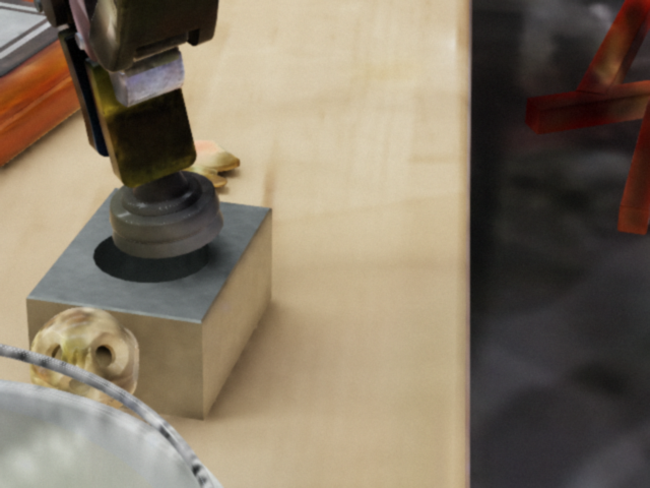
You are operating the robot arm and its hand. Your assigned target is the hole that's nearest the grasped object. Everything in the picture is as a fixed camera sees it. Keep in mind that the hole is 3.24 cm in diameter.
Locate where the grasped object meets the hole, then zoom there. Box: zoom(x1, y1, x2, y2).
zoom(40, 110, 290, 360)
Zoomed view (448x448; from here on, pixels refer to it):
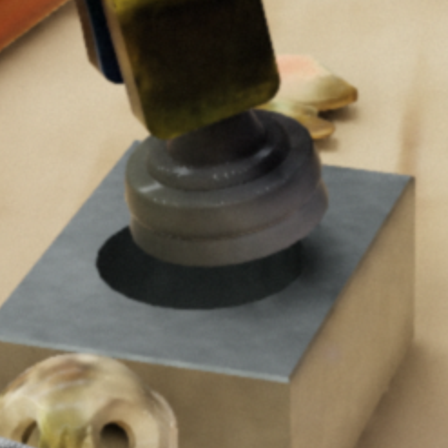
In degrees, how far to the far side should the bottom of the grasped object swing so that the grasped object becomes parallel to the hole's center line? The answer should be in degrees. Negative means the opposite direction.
-4
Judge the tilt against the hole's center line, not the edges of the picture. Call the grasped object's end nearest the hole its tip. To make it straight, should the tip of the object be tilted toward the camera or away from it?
The tip should be tilted 4° toward the camera.
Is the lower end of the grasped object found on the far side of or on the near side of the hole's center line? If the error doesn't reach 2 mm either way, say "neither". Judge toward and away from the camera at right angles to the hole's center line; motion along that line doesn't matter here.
neither
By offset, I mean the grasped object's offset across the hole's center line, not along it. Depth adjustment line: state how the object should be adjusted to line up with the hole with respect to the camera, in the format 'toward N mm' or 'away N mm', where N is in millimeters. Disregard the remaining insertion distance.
toward 1.2 mm
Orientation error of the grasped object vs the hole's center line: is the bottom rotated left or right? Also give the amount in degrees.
Right, 8 deg
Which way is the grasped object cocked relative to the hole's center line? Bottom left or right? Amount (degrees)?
Right, 8 deg
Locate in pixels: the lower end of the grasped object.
[229, 211]
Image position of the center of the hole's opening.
[201, 258]
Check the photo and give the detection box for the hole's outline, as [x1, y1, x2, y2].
[95, 210, 306, 309]
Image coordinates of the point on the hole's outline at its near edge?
[202, 310]
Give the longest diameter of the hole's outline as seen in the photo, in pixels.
212 px
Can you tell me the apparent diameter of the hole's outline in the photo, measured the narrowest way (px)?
100 px
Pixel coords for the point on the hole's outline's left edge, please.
[95, 261]
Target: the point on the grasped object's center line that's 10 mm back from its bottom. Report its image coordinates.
[219, 155]
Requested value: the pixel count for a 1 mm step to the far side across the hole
3.1
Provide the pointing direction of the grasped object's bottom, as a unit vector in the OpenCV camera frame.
[0.11, 0.84, 0.53]
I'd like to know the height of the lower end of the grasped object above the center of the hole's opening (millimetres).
7.4 mm
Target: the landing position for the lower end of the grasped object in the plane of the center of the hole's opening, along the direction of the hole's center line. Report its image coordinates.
[230, 254]
